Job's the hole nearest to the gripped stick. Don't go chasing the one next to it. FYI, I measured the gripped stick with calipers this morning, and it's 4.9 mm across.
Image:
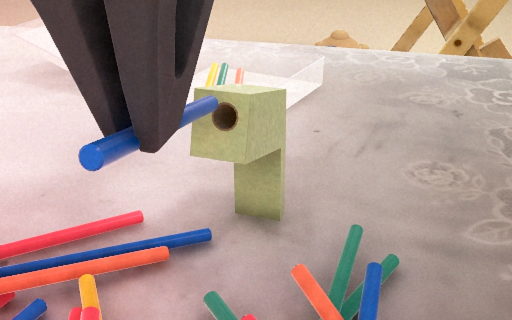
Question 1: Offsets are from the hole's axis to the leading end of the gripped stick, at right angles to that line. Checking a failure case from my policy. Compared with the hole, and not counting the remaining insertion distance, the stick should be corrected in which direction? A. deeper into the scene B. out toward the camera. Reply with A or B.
B

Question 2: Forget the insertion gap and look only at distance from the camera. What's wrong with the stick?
Too far from the camera.

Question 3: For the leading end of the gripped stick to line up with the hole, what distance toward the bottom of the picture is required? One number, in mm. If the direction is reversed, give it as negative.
5

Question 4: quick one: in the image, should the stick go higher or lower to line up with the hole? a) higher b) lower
b

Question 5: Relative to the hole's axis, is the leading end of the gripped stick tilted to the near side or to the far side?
Far side
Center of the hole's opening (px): (224, 116)
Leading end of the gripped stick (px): (210, 103)
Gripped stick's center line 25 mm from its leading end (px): (183, 115)
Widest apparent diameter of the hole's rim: 25 px
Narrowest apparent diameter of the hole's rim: 23 px
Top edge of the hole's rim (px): (222, 104)
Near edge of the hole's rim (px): (236, 114)
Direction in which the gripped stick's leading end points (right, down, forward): [0.20, -0.21, 0.95]
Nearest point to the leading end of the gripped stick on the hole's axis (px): (216, 118)
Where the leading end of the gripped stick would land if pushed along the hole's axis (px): (219, 102)
